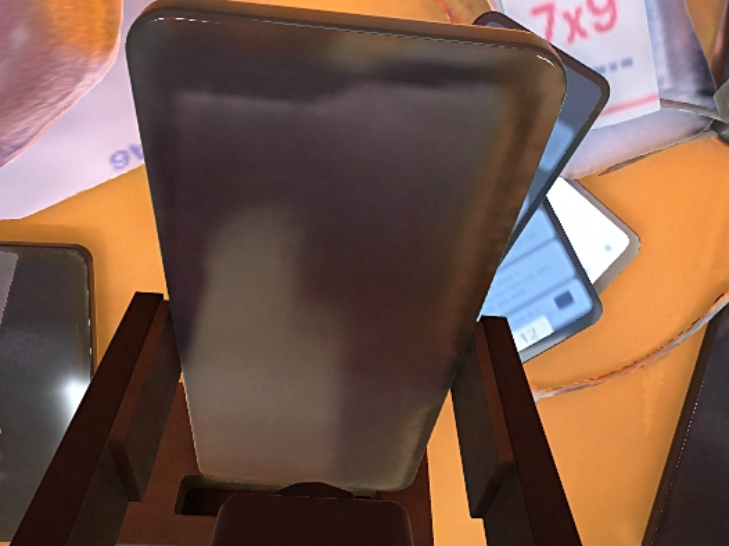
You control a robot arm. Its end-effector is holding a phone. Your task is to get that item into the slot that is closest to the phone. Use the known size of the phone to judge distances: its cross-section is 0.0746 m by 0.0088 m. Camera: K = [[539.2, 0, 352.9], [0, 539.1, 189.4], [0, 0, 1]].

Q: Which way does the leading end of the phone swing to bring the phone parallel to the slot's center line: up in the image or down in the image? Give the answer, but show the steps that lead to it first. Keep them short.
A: Leading end at (306, 475)
50 mm back along its center line: (314, 403)
If it were straight, that would be at (313, 420)
The difference has a component of 17.8 px up in the image
At about 3.34 px/mm, that's 17.8 / 3.34 = 5.3 mm
Its rear end leans asin(5.3 / 50) = 6° that way, so its leading end points down in the image
Answer: Up
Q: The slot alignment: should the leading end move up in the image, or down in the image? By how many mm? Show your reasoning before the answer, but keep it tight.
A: Leading end at (306, 475), slot at (281, 499)
Gap along the axis ≈ 24.9 mm
Pushed straight in, it lands at (304, 495)
Its miss has a component of 4.2 px up in the image
Scale that way ≈ 2.84 px/mm
Offset = 4.2 / 2.84 = 1.5 mm
Answer: 1.5 mm down
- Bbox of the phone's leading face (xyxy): [211, 457, 398, 493]
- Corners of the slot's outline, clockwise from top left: (182, 474), (381, 484), (382, 524), (173, 514)
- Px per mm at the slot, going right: 2.6
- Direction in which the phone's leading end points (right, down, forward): [-0.10, 0.77, 0.63]
